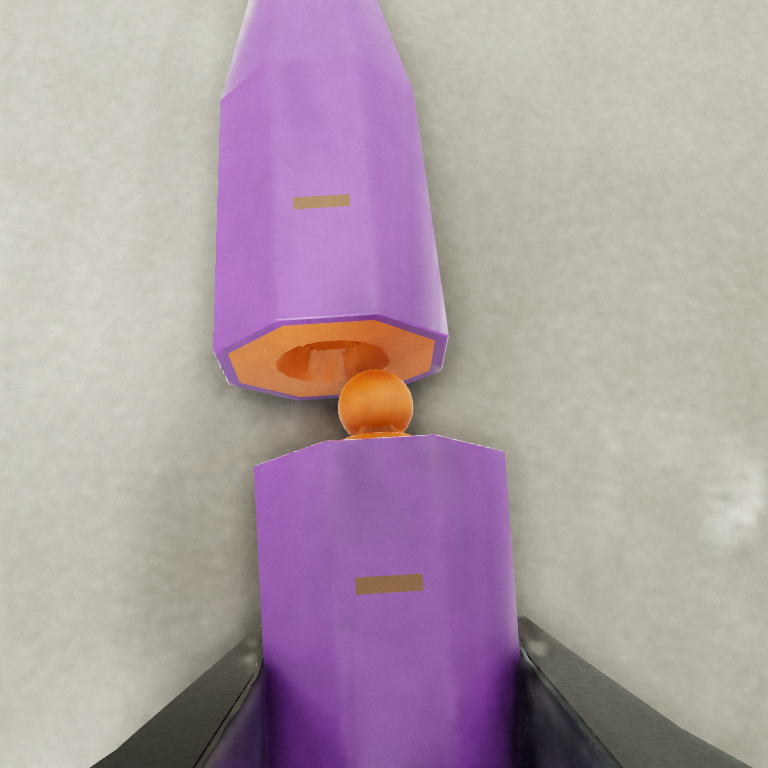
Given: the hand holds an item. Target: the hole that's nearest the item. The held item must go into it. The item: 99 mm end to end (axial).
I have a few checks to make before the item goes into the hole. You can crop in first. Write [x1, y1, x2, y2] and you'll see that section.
[210, 250, 590, 630]
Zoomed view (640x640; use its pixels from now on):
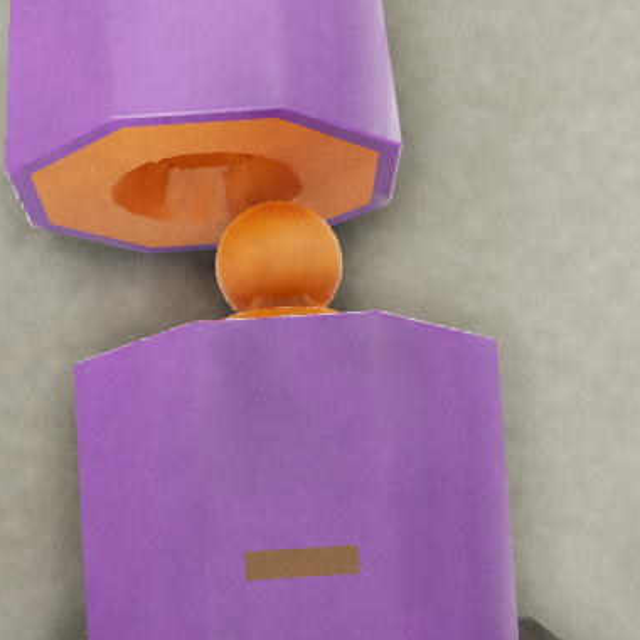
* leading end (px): (275, 205)
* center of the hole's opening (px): (208, 188)
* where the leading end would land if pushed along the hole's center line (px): (273, 174)
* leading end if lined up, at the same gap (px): (210, 218)

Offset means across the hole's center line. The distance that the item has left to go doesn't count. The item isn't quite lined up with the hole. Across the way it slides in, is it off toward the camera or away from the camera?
toward

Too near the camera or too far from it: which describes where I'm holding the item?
Too near the camera.

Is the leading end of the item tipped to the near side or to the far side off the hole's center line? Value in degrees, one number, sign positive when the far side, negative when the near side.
1
